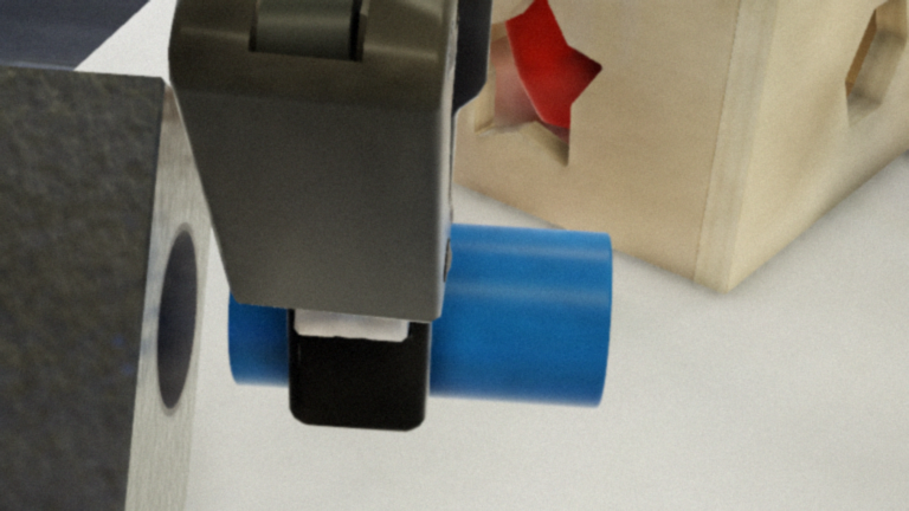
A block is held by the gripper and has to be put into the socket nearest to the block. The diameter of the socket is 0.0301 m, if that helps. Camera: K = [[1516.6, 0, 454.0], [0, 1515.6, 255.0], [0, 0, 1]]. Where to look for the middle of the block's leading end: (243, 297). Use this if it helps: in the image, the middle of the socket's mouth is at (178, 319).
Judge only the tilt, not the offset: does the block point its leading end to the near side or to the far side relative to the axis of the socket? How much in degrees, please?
Near side, 0.2°
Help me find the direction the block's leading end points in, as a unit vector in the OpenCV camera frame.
[-1.00, -0.06, 0.02]
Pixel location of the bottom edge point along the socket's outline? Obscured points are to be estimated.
(170, 409)
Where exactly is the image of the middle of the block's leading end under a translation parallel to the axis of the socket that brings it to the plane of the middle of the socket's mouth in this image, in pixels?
(177, 292)
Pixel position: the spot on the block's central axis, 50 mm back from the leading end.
(543, 316)
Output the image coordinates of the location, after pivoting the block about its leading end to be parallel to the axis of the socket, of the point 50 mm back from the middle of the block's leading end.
(543, 320)
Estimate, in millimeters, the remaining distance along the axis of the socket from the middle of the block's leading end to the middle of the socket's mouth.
11.0 mm
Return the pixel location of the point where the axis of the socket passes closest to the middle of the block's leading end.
(243, 324)
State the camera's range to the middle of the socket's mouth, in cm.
25.9 cm
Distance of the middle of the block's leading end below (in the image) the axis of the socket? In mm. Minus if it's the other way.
-4.5
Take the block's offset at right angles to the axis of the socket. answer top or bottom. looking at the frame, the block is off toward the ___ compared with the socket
top
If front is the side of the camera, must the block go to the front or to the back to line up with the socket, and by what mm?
To the back, 2.3 mm.
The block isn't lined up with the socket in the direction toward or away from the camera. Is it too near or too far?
Too near
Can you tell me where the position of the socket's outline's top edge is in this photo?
(185, 230)
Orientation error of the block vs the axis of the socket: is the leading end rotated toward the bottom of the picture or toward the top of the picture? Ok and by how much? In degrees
Down, 0.6°
